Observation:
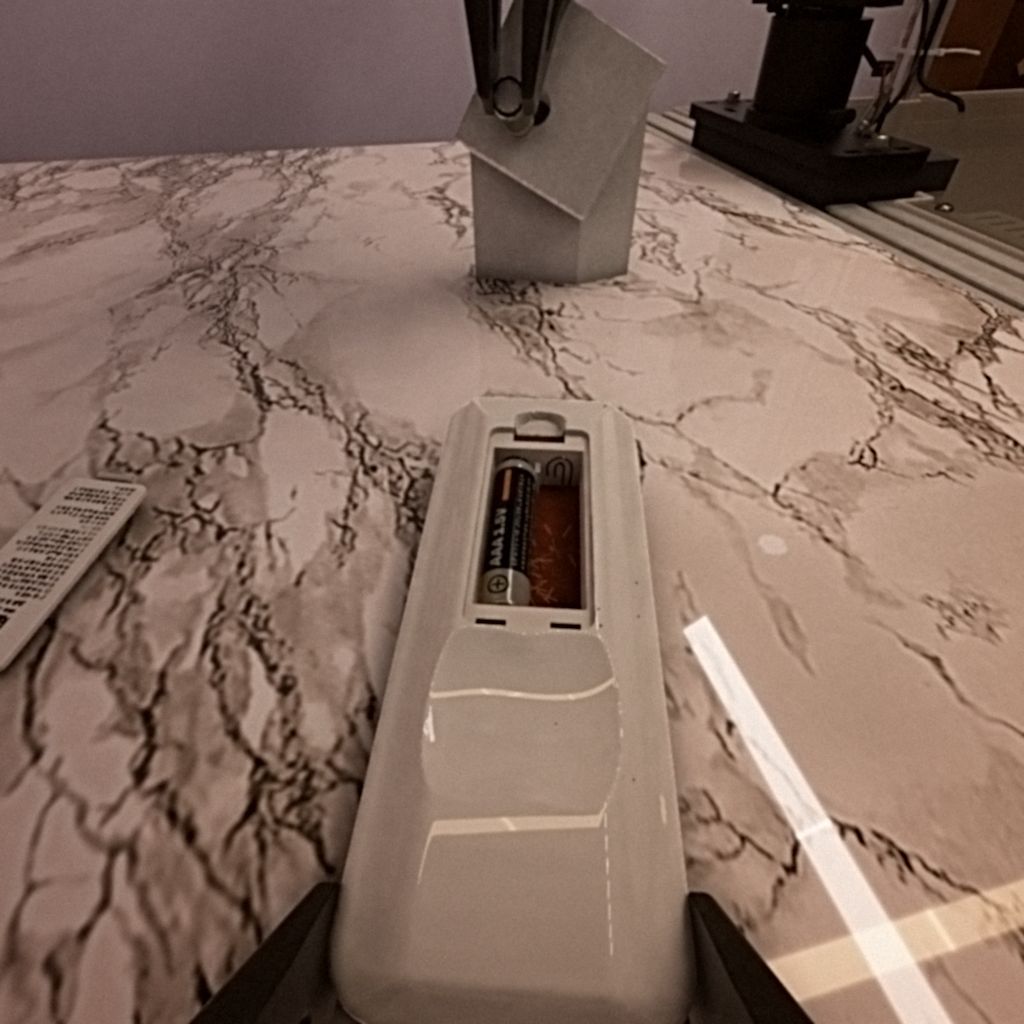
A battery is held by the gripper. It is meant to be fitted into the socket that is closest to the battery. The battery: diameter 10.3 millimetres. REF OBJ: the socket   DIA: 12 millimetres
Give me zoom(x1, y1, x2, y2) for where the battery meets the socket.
zoom(470, 70, 590, 190)
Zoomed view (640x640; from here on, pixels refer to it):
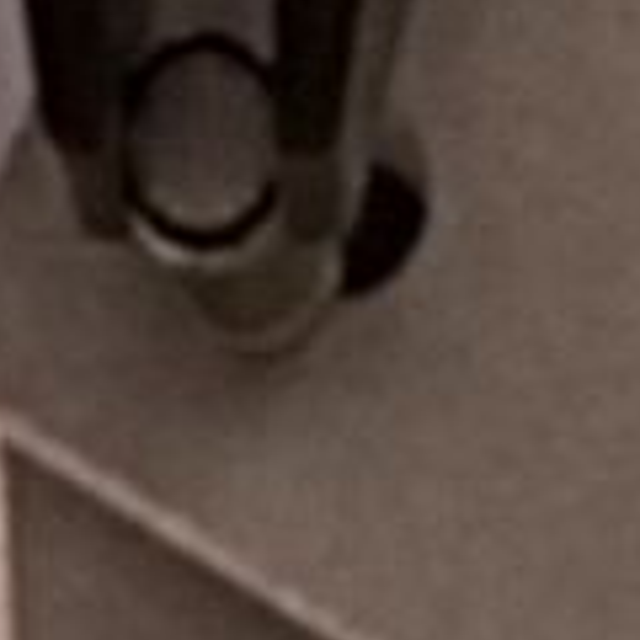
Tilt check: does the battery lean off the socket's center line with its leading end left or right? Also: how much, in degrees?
1.3 degrees right
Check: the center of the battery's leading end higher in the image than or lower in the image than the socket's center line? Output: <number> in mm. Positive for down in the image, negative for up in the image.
5
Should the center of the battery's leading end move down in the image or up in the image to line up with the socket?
Up
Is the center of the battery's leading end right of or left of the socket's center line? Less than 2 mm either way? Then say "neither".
Left
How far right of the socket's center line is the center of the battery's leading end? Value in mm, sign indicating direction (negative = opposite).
-5
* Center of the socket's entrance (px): (339, 191)
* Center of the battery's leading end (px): (265, 273)
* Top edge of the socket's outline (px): (341, 81)
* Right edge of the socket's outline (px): (431, 190)
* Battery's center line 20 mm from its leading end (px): (238, 217)
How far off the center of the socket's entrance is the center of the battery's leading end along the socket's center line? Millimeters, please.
Can't tell exactly when looking along the axis: about 0 to 24 mm. A side view would help.
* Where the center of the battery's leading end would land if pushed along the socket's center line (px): (266, 276)
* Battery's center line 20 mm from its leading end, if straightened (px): (246, 219)
